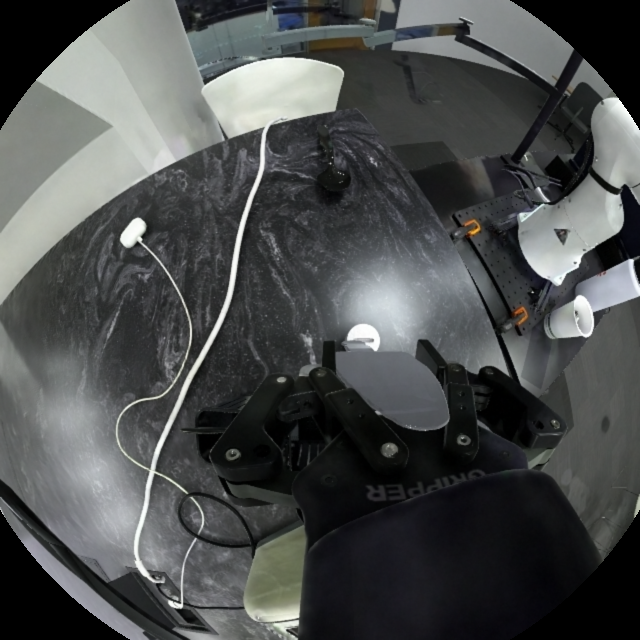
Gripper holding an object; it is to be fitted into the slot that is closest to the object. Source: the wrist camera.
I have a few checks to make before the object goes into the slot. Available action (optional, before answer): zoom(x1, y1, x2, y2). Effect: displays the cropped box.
zoom(300, 290, 400, 390)
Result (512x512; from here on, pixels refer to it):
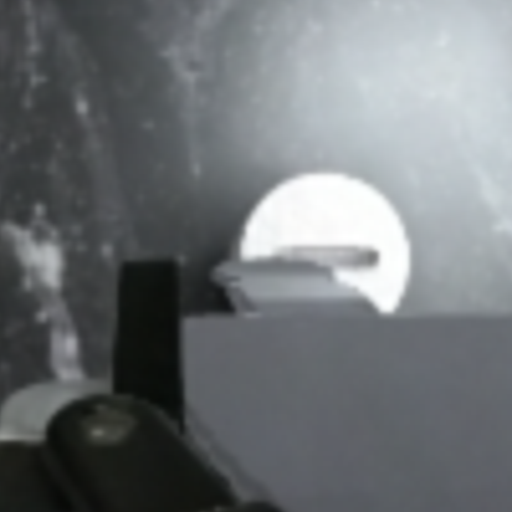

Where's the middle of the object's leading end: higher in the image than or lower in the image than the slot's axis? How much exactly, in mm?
1.2 mm lower

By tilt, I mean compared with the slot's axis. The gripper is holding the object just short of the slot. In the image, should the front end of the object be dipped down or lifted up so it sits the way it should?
down
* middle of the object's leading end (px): [265, 262]
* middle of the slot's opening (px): [325, 257]
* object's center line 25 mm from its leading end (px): [277, 274]

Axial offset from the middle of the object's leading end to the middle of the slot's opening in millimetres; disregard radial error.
Hard to tell from nearly end-on: probably 0 to 23 mm. A look from the side would settle it.
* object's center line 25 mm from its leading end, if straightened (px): [279, 249]
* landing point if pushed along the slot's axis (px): [265, 263]
